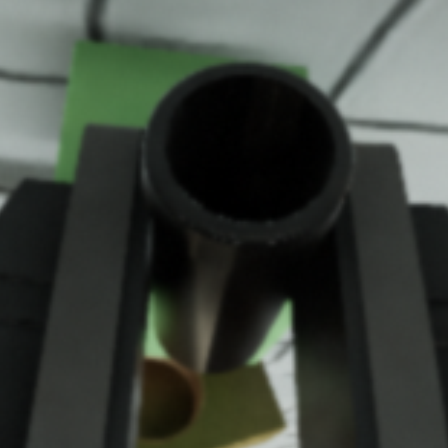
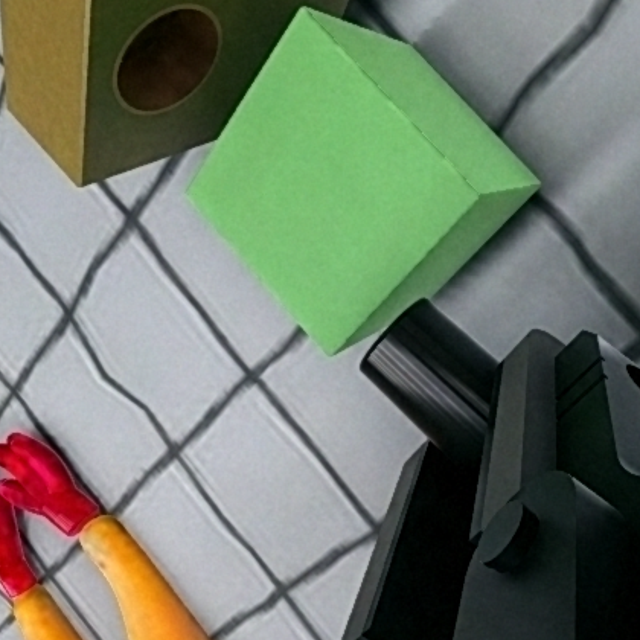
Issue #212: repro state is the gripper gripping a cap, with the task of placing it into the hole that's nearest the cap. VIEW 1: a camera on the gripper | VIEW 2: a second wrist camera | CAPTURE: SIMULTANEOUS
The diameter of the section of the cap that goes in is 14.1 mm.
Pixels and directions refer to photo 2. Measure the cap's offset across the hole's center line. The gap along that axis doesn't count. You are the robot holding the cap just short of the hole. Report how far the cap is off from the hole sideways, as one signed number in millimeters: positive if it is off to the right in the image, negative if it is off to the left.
-3.2 mm
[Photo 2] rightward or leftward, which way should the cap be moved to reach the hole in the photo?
rightward
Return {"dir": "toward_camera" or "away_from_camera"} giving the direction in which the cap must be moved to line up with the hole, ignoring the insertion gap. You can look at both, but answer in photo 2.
{"dir": "toward_camera"}
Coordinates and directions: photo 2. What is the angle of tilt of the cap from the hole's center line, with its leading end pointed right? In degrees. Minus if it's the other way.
-4.3
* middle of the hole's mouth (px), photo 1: [152, 392]
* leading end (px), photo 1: [210, 321]
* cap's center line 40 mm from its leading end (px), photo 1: [245, 166]
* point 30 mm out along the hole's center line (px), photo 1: [167, 353]
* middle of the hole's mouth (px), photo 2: [170, 62]
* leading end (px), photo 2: [390, 332]
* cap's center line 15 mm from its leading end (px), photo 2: [471, 406]
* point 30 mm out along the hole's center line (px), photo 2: [309, 211]
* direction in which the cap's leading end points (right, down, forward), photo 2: [-0.73, -0.68, 0.09]
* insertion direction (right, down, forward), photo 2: [-0.68, -0.73, 0.09]
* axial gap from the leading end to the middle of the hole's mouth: 49.9 mm
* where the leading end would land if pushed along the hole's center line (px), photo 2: [157, 81]
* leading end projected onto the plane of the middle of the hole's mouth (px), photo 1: [171, 396]
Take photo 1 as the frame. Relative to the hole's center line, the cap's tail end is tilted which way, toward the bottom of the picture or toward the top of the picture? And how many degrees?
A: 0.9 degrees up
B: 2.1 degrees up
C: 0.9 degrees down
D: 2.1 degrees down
B
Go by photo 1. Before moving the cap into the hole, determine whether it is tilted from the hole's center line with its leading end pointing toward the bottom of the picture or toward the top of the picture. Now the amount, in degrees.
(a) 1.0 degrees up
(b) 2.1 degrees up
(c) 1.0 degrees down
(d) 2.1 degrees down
d
